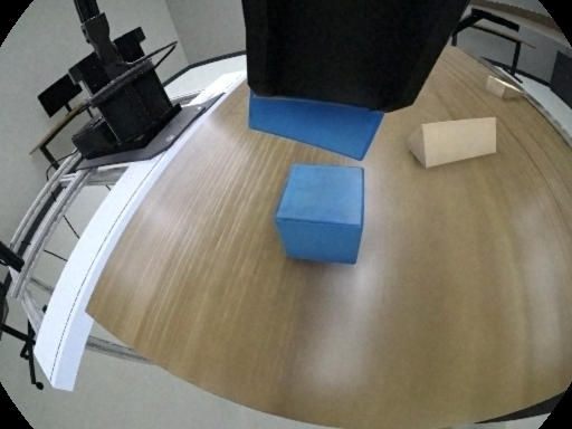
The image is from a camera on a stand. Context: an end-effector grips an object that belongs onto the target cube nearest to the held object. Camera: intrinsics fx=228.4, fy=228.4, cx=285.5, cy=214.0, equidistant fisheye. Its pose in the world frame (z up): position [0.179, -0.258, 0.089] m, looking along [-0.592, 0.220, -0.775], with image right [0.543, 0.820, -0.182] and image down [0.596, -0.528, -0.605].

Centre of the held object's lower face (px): [313, 117]
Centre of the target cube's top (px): [322, 189]
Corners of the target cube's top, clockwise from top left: [290, 162], [364, 165], [364, 227], [271, 219]
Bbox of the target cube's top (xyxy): [271, 162, 364, 227]
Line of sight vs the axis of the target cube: 43.5 degrees
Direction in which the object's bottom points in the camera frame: [-0.15, 0.59, 0.79]
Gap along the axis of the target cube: 30.6 mm
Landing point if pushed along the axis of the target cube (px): [322, 193]
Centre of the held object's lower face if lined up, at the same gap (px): [314, 114]
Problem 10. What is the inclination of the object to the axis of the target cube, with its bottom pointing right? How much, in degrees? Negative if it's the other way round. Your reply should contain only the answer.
-19.2
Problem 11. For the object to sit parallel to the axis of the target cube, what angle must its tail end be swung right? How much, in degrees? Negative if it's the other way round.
-19.2
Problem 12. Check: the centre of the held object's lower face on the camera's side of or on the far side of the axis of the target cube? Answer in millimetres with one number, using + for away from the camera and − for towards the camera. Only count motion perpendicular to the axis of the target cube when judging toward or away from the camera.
-1.5
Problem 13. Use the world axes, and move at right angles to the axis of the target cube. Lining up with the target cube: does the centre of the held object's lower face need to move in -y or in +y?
+y
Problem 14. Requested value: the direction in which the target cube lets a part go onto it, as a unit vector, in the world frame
[0.00, 0.00, -1.00]
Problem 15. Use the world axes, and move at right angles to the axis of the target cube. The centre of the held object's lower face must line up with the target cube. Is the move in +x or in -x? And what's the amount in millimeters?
-x, 1.0 mm
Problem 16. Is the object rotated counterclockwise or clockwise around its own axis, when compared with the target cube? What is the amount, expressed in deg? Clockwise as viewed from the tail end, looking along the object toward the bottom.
Clockwise, 1.0 degrees
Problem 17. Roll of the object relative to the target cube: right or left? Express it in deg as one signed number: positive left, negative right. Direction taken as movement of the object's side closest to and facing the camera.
1.0
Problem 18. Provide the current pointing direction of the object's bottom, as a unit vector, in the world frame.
[-0.20, -0.26, -0.94]
